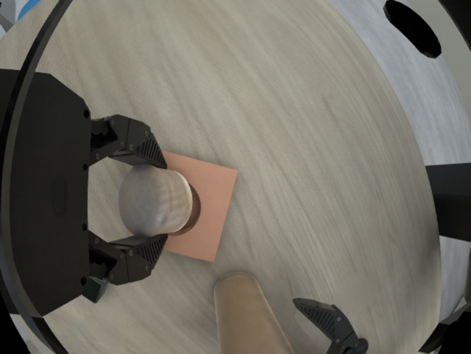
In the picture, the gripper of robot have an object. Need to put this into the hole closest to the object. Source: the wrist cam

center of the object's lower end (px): [168, 201]
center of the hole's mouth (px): [171, 206]
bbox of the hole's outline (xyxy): [143, 176, 200, 235]
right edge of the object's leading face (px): [193, 201]
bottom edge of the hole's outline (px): [172, 235]
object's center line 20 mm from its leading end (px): [154, 201]
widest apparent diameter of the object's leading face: 62 px
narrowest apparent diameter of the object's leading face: 45 px
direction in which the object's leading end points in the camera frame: [0.40, 0.10, 0.91]
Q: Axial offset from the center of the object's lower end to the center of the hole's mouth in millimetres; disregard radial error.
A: Hard to tell from nearly end-on: about 5 to 29 mm. A look from the side would settle it.
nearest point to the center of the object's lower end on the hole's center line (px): [168, 209]
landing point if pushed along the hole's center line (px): [170, 199]
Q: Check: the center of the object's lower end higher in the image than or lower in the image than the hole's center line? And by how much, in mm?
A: 8.0 mm higher
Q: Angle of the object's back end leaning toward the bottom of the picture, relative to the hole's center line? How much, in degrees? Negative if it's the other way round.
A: -5
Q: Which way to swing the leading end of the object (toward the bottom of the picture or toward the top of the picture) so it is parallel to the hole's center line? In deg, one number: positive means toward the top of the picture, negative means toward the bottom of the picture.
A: 5
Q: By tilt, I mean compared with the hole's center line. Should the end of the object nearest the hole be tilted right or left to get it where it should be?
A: left
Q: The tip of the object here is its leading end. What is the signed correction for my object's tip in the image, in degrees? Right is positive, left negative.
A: -31°
